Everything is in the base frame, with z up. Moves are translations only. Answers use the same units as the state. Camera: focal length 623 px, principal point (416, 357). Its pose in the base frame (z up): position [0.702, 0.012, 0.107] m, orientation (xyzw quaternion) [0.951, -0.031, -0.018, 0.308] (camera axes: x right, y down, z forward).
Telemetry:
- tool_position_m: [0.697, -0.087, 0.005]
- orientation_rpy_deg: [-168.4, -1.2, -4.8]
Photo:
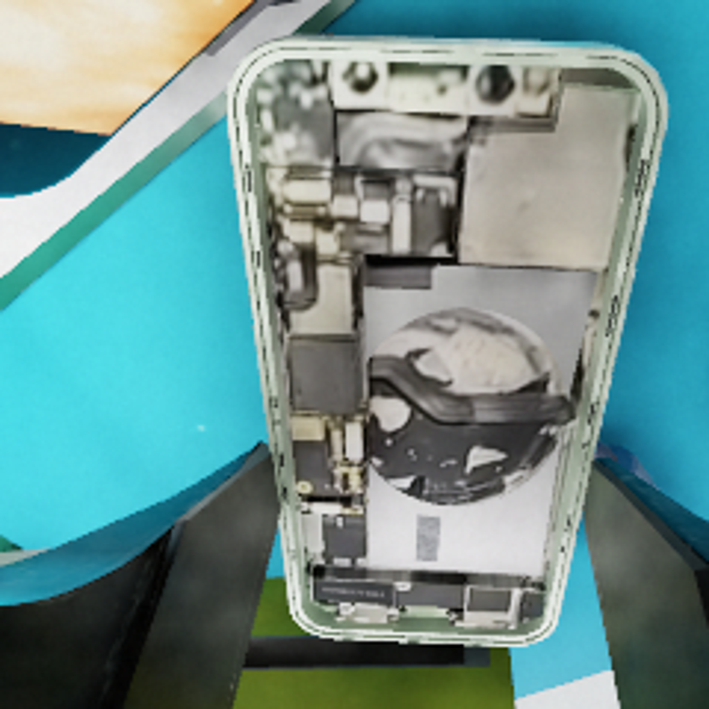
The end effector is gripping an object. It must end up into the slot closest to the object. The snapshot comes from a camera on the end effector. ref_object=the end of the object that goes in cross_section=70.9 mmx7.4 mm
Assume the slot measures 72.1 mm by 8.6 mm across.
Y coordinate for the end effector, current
-0.087
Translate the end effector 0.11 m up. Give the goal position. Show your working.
Now at [0.697, -0.087, 0.005]
Move by [0.000, 0.000, 0.110]
x: 0.697 + 0.000 = 0.697
y: -0.087 + 0.000 = -0.087
z: 0.005 + 0.110 = 0.115
=> [0.697, -0.087, 0.115]
